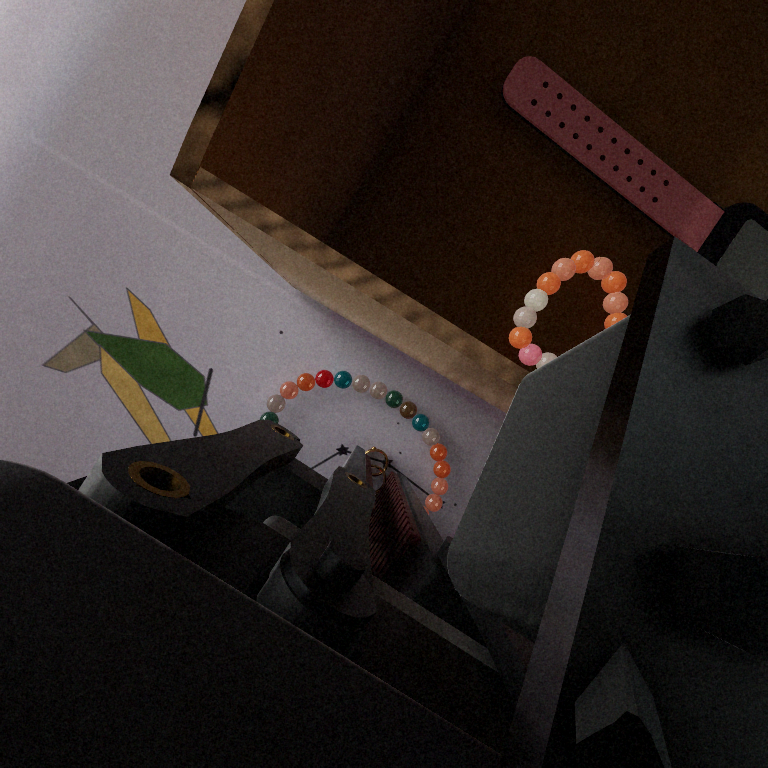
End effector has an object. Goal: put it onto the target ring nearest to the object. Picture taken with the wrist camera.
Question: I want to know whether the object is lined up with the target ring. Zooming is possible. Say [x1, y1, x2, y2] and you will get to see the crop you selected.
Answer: [320, 420, 430, 530]
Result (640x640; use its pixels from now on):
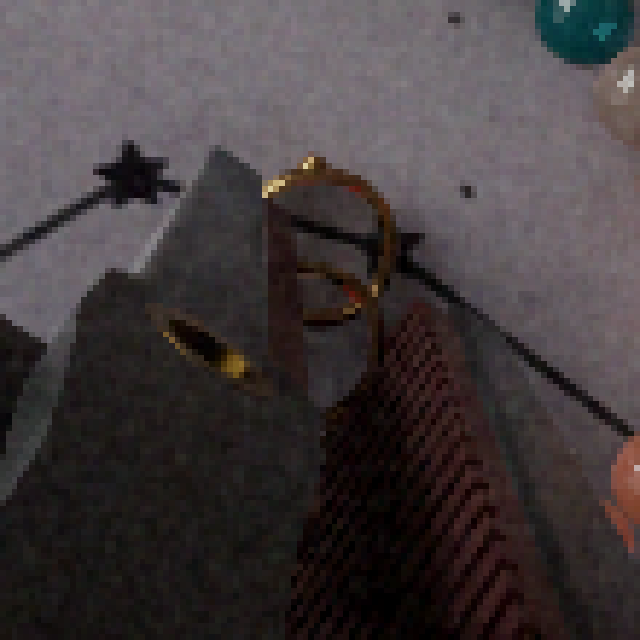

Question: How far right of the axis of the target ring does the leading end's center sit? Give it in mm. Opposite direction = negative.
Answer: -2.1

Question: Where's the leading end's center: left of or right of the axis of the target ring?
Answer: left

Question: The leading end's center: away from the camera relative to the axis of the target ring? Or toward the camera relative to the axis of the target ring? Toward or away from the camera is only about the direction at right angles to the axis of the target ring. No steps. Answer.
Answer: away

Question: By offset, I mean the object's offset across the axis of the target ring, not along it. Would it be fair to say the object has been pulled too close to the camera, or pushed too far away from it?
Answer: pushed
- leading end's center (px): (305, 342)
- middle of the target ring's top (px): (317, 245)
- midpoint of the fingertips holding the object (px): (276, 378)
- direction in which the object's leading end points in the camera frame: [-0.08, 0.04, 1.00]
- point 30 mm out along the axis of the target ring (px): (344, 388)
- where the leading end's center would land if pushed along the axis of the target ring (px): (301, 319)
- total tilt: 7 degrees
